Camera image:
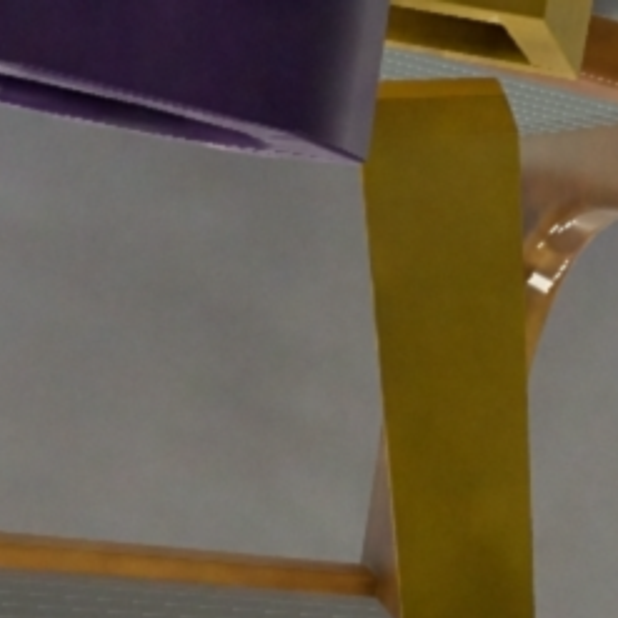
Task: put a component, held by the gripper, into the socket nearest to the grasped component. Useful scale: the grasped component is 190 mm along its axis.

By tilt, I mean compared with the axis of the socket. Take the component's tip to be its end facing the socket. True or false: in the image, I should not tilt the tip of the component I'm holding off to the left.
True

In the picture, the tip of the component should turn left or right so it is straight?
right

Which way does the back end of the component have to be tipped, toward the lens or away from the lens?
Toward the lens

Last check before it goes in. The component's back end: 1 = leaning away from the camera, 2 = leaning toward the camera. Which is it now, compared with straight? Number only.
1

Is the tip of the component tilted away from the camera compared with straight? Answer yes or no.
no

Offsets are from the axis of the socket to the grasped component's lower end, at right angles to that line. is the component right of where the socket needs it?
yes
